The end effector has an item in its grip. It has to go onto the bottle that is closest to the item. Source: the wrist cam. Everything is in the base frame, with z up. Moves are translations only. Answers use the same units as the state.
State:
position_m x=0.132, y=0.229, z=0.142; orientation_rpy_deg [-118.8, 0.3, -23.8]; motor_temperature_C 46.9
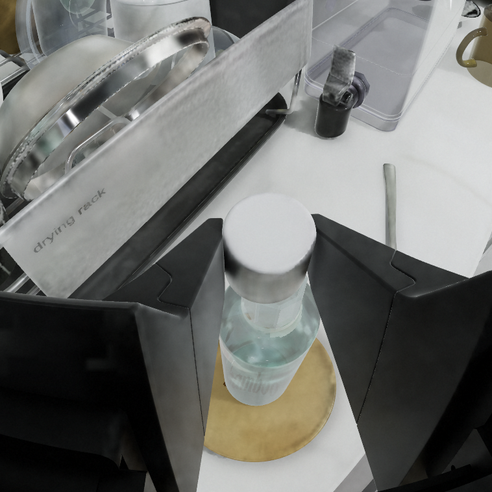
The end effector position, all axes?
x=0.132, y=0.229, z=0.142
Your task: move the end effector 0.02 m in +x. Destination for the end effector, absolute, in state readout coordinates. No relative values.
x=0.152, y=0.229, z=0.142
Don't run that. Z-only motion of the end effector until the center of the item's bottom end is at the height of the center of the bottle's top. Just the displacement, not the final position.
x=0.000, y=0.000, z=-0.003
